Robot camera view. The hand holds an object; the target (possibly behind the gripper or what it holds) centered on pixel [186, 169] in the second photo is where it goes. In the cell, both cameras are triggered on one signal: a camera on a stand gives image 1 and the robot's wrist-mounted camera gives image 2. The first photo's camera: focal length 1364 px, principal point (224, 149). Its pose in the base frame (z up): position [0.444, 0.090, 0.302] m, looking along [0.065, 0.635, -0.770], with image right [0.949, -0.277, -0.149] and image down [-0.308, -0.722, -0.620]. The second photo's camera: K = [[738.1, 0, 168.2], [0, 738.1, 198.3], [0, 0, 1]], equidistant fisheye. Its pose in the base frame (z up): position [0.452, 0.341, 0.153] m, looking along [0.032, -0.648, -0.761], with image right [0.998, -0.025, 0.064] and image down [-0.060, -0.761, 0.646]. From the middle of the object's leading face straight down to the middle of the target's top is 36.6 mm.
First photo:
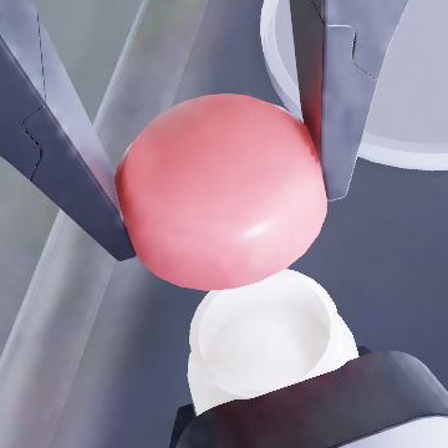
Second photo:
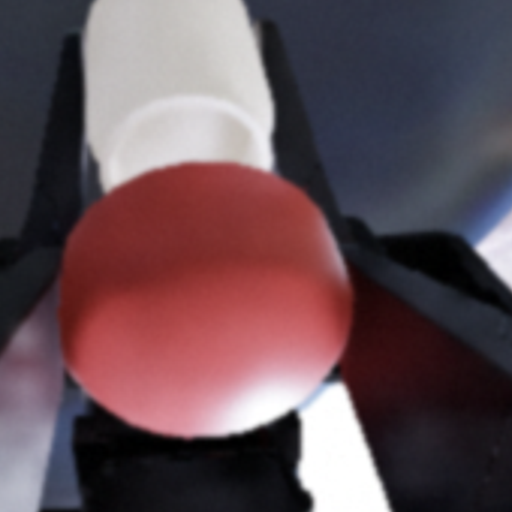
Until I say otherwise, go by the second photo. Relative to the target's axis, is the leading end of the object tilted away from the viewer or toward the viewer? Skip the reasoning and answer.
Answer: away
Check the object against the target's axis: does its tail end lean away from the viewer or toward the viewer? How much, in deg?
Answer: 6 degrees toward
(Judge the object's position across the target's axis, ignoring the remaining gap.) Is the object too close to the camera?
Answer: Yes.
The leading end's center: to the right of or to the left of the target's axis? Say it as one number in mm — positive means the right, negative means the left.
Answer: -0.2
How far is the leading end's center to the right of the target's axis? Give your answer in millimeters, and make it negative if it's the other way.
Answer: -0.2
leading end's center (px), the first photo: (226, 209)
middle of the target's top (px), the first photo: (264, 330)
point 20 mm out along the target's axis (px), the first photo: (252, 281)
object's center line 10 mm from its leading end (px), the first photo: (217, 177)
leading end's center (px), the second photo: (199, 278)
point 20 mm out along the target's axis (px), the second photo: (195, 239)
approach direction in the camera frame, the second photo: [-0.06, -0.65, 0.76]
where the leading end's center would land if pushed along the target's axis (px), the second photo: (181, 137)
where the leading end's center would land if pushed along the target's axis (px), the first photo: (250, 304)
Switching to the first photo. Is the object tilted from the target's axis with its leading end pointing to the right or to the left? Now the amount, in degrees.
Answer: 1 degree right
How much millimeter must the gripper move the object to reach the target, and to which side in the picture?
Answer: 1.6 mm to the right
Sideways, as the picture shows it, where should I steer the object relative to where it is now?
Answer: Further right
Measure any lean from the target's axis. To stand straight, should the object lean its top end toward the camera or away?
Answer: toward
